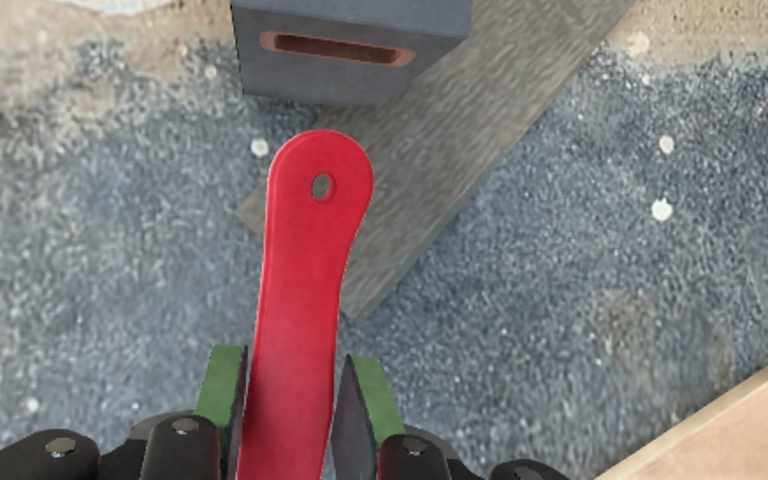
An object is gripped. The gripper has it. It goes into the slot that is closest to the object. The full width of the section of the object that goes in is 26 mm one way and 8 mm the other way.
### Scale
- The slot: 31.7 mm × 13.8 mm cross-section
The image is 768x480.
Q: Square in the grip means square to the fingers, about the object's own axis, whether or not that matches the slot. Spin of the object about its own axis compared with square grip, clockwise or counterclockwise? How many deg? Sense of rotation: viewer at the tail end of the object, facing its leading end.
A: clockwise, 7.5 degrees
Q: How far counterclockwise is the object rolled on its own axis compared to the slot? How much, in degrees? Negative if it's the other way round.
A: -5.0
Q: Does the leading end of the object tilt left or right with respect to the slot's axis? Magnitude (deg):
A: right, 1.8 degrees
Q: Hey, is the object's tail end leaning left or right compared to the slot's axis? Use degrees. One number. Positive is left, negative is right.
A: +1.8
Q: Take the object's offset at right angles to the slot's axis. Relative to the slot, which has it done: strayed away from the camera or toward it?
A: toward
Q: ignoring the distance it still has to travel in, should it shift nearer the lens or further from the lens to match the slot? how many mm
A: further from the lens, 3 mm
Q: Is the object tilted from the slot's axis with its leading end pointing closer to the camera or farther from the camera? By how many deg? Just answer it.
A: closer, 6.3 degrees
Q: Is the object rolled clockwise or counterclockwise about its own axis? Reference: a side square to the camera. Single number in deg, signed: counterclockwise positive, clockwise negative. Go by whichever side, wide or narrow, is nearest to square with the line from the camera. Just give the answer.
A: -11.4
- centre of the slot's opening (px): (336, 49)
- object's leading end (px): (328, 129)
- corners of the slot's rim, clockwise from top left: (274, 32), (405, 51), (391, 65), (272, 48)
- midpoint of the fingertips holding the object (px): (291, 394)
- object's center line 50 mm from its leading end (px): (301, 328)
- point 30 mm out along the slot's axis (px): (324, 168)
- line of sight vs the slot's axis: 73.9 degrees
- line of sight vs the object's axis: 88.3 degrees
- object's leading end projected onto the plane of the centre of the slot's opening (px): (337, 46)
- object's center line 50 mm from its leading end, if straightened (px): (307, 336)
